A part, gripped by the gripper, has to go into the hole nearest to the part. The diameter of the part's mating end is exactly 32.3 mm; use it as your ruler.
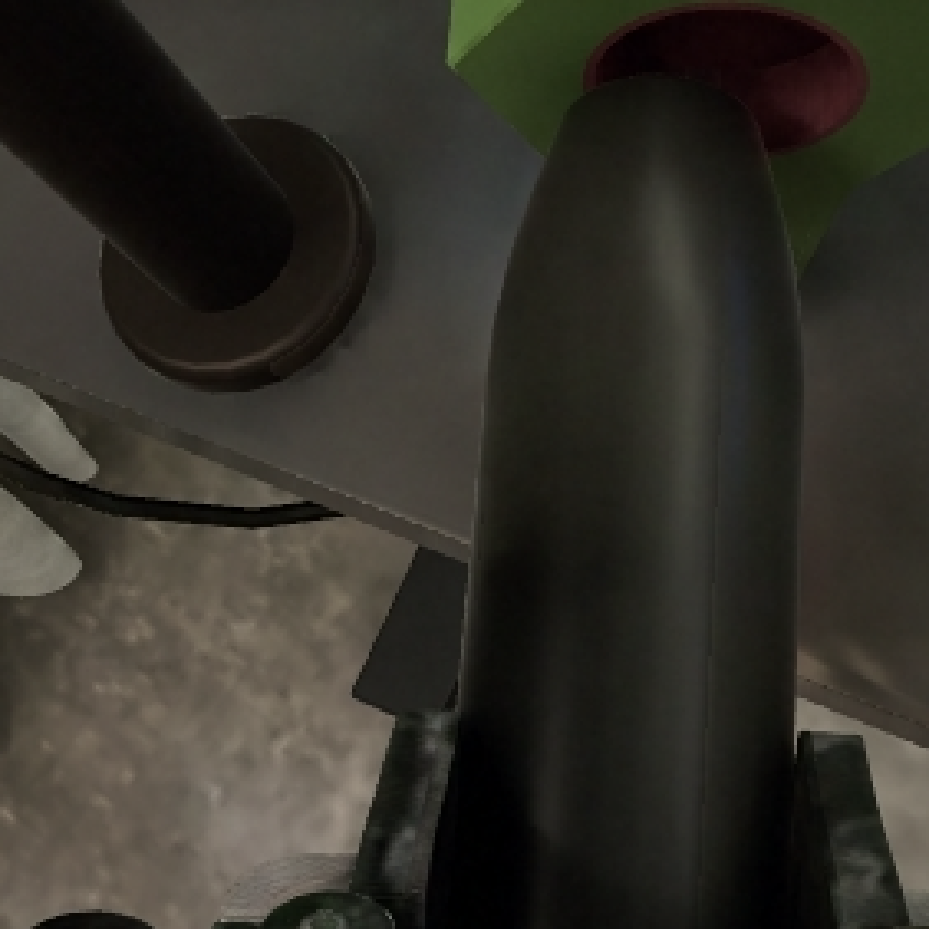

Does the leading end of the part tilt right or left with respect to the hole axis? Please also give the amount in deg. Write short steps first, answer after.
Leading end at (659, 123)
50 mm back along its center line: (637, 499)
If it were straight, that would be at (636, 501)
The difference has a component of 1.3 px right
At about 8.35 px/mm, that's 1.3 / 8.35 = 0.2 mm
Its rear end leans asin(0.2 / 50) = 0° that way
Final answer: 0°

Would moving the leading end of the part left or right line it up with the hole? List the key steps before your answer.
Leading end at (659, 123), hole at (724, 88)
Gap along the axis ≈ 2.0 mm
Pushed straight in, it lands at (660, 108)
Its miss has a component of 62.6 px left
Scale that way ≈ 8.02 px/mm
Offset = 62.6 / 8.02 = 7.8 mm
Final answer: right

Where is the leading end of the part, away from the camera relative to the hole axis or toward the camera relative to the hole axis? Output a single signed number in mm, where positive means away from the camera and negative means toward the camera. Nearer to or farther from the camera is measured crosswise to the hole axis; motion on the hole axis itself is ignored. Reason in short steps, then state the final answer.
Leading end at (659, 123), hole at (724, 88)
Gap along the axis ≈ 2.0 mm
Pushed straight in, it lands at (660, 108)
Its miss has a component of 22.9 px away from the camera
Scale that way ≈ 4.3 px/mm
Offset = 22.9 / 4.3 = 5.3 mm
Final answer: 5.3

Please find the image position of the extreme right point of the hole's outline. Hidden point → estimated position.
(860, 92)

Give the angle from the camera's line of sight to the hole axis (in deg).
59

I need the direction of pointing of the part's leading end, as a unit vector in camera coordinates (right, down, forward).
[0.07, -0.97, 0.23]

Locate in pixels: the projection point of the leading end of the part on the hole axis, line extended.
(723, 103)
